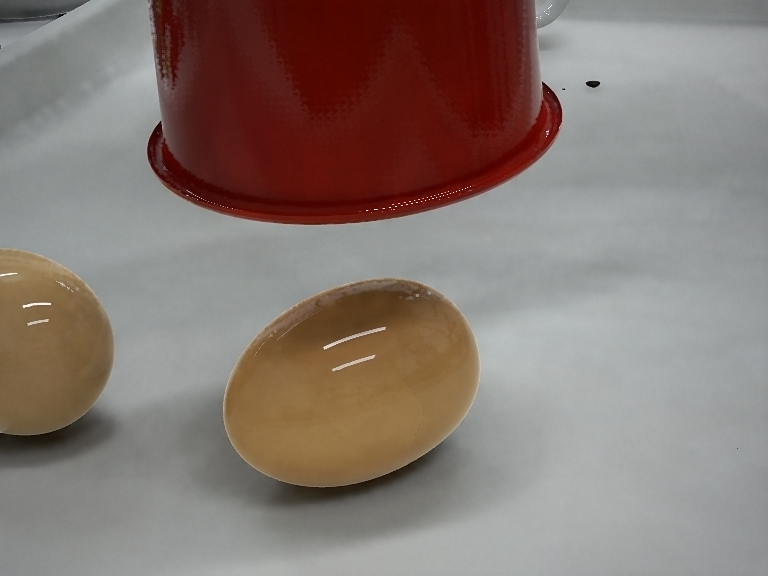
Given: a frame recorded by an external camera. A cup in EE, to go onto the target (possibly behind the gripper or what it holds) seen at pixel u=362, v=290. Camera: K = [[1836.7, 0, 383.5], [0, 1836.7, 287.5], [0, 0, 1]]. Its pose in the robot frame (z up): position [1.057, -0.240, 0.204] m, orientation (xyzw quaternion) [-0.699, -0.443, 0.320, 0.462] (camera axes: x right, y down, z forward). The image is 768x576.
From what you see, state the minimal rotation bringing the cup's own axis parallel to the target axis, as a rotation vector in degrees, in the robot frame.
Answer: [-5, -5, 0]
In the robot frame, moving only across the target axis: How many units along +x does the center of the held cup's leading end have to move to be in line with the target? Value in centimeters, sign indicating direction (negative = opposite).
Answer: 0.4
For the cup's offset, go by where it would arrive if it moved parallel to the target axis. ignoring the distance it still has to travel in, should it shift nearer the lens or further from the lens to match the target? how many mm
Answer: nearer the lens, 4 mm
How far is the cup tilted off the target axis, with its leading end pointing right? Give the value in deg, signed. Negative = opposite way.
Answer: 3
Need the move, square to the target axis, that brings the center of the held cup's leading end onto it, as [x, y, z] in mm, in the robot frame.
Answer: [3.9, -1.4, 0.0]
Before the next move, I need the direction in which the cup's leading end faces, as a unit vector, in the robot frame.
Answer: [-0.09, 0.09, -0.99]
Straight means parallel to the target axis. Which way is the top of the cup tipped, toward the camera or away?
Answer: toward
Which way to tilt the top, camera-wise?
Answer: Away from the camera.
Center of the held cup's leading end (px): (354,138)
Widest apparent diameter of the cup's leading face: 408 px
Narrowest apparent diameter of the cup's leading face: 164 px
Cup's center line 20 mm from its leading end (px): (346,54)
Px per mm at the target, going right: 4.4
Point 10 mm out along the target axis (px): (360,249)
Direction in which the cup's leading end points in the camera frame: [0.08, 0.87, 0.48]
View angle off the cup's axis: 66 degrees
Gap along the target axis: 3.5 cm
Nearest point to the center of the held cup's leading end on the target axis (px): (355,143)
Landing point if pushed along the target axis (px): (360,283)
